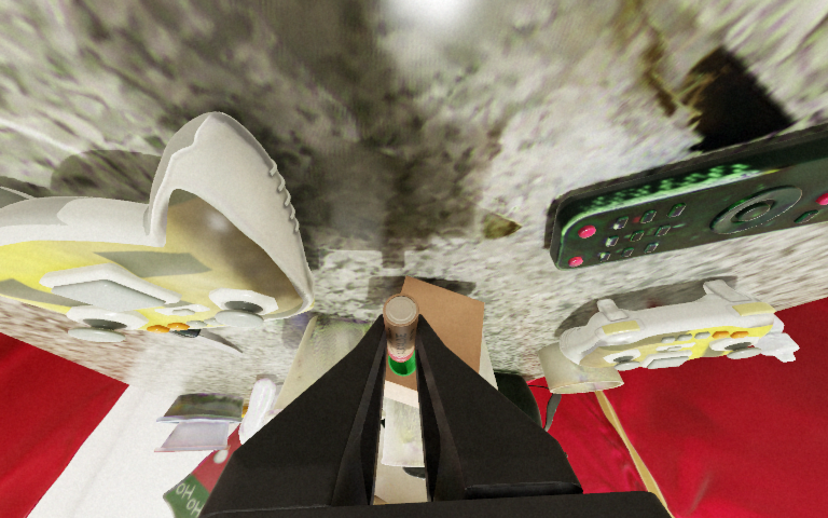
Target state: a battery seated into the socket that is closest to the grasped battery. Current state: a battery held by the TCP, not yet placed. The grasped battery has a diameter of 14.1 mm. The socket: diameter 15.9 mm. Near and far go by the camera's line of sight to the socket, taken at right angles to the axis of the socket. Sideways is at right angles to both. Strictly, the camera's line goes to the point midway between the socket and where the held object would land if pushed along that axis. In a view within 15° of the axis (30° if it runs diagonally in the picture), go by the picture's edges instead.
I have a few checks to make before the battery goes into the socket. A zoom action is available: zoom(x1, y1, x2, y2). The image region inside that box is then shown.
zoom(360, 280, 470, 390)
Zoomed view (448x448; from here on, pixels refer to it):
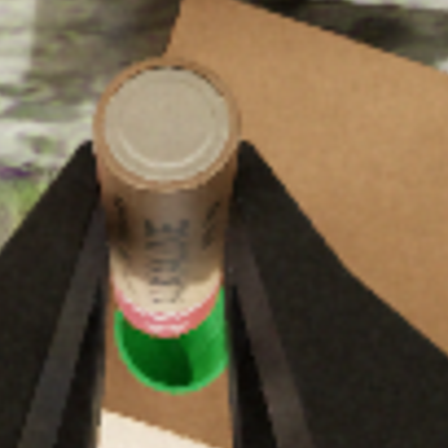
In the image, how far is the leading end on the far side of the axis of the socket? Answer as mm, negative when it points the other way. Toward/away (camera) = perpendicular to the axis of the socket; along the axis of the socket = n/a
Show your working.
Leading end at (166, 285), socket at (176, 326)
Gap along the axis ≈ 10.5 mm
Pushed straight in, it lands at (154, 307)
Its miss has a component of 4.0 px away from the camera
Scale that way ≈ 7.08 px/mm
Offset = 4.0 / 7.08 = 0.6 mm
Answer: 0.6
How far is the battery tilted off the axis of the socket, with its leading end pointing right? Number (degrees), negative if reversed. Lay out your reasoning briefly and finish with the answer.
Leading end at (166, 285)
50 mm back along its center line: (166, 121)
If it were straight, that would be at (253, 124)
The difference has a component of 74.9 px left
At about 10.46 px/mm, that's 74.9 / 10.46 = 7.2 mm
Its back end leans asin(7.2 / 50) = 8° that way, so its leading end points right
Answer: 8
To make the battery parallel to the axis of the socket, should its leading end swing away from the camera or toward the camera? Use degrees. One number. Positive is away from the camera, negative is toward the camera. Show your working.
Leading end at (166, 285)
50 mm back along its center line: (166, 121)
If it were straight, that would be at (253, 124)
The difference has a component of 40.5 px toward the camera
At about 9.35 px/mm, that's 40.5 / 9.35 = 4.3 mm
Its back end leans asin(4.3 / 50) = 5° that way, so its leading end points away from the camera
Answer: -5
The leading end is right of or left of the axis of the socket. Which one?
Left
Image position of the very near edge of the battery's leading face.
(139, 332)
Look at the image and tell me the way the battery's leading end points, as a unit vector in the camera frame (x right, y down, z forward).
[-0.04, 0.61, 0.79]
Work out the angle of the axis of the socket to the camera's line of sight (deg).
18°
